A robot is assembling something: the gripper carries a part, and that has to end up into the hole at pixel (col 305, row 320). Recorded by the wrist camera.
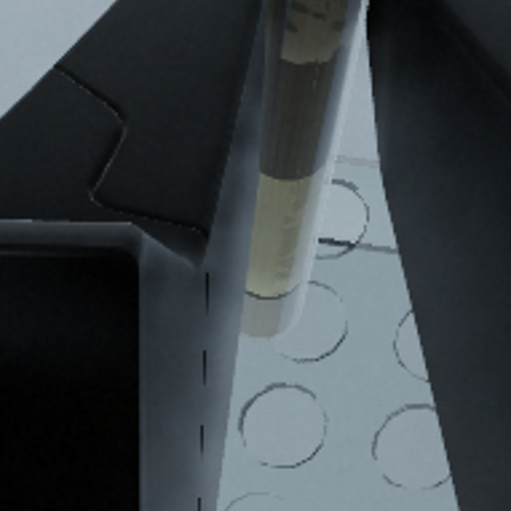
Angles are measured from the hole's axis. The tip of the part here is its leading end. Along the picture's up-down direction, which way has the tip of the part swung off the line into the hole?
Downward
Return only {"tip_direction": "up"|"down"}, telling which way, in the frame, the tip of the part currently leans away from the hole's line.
{"tip_direction": "down"}
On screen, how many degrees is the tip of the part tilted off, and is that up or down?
8.0°, down
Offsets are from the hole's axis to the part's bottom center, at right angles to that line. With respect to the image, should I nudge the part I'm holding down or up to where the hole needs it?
up
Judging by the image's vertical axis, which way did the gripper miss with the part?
Down
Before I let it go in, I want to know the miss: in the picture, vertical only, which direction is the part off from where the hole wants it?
Down
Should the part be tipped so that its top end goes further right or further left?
left
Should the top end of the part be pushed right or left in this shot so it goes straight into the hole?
Left.
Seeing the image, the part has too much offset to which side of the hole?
The left
